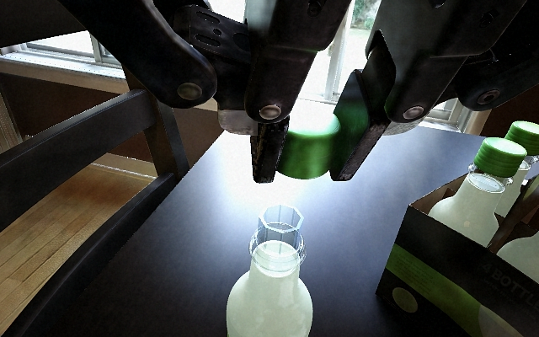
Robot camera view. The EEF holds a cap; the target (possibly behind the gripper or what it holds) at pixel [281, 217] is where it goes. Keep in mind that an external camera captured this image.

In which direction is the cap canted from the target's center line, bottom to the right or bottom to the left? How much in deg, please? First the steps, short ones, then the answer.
Bottom at [299, 158]
10 mm back along its center line: [302, 136]
If it were straight, that would be at [302, 135]
The difference has a component of 0.7 px to the right
At about 2.75 px/mm, that's 0.7 / 2.75 = 0.3 mm
Its back end leans asin(0.3 / 10) = 2° that way, so its bottom points to the left
=> Left, 2 deg
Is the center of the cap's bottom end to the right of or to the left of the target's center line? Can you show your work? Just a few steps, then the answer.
Bottom at [299, 158], target at [281, 217]
Gap along the axis ≈ 33.9 mm
Pushed straight on, it lands at [289, 224]
Its miss has a component of 8.8 px to the right
Scale that way ≈ 2.25 px/mm
Offset = 8.8 / 2.25 = 3.9 mm
=> Right
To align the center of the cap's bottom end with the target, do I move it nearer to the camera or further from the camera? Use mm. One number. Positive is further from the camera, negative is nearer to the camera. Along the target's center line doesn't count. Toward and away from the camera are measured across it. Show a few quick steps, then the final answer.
Bottom at [299, 158], target at [281, 217]
Gap along the axis ≈ 33.9 mm
Pushed straight on, it lands at [289, 224]
Its miss has a component of 5.7 px nearer to the camera
Scale that way ≈ 1.52 px/mm
Offset = 5.7 / 1.52 = 3.8 mm
=> 3.8
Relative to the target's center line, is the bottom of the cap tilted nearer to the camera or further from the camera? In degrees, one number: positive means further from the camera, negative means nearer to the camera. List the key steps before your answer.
If it were straight, the cap would be seen about 59° from end-on
It's seen about 54° from end-on
Its back end leans 59 - 54 = 5° nearer to the camera, so its bottom points further from the camera
=> 5
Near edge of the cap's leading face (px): [296, 180]
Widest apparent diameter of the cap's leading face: 67 px
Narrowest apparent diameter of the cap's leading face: 40 px
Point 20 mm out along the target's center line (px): [286, 181]
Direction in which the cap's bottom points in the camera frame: [-0.09, 0.77, 0.63]
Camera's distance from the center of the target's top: 14.7 cm
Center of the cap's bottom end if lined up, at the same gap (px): [289, 152]
